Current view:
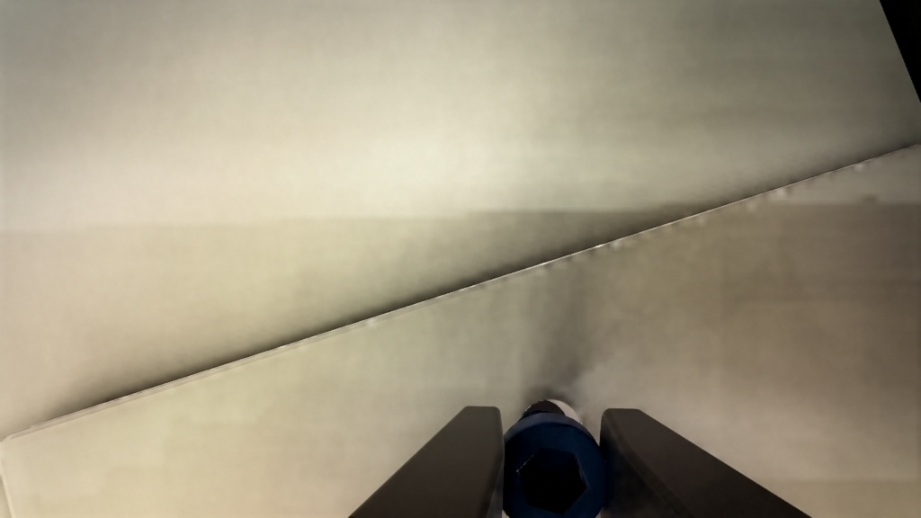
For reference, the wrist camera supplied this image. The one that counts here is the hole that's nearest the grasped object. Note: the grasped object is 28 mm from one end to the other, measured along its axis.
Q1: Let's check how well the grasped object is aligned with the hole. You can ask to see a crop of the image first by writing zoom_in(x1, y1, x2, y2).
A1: zoom_in(460, 348, 630, 518)
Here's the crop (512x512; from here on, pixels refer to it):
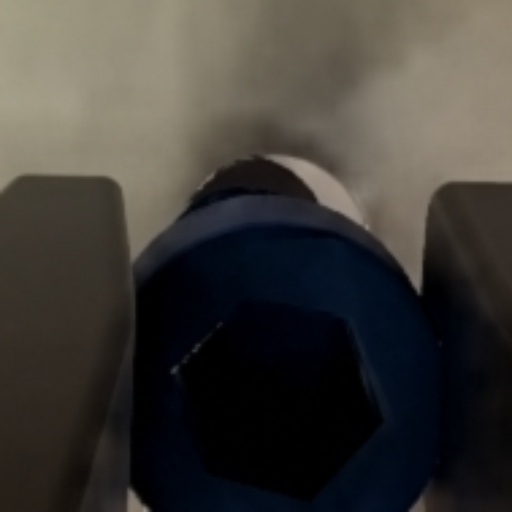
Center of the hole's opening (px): (273, 253)
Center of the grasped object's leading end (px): (243, 274)
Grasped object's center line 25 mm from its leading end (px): (272, 379)
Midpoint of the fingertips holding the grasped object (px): (236, 311)
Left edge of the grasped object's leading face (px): (155, 273)
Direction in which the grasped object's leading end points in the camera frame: [0.04, 0.03, 1.00]
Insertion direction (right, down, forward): [-0.02, 0.14, 0.99]
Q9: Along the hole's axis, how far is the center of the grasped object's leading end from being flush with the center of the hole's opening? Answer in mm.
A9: Hard to tell when looking along the axis: about 0 to 9 mm. A side view would help.
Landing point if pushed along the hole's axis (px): (240, 272)
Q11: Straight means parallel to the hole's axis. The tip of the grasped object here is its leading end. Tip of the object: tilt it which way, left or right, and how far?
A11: 3° to the left
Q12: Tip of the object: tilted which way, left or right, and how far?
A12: 3° to the right
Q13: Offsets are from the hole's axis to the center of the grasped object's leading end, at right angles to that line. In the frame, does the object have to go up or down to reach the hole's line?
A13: It has to go up in the frame.
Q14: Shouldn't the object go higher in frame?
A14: Yes
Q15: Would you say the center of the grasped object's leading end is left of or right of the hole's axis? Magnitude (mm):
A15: Left, 1.6 mm
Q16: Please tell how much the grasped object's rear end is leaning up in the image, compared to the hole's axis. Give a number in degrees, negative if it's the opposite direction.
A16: -6
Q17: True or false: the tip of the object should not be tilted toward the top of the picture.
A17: True
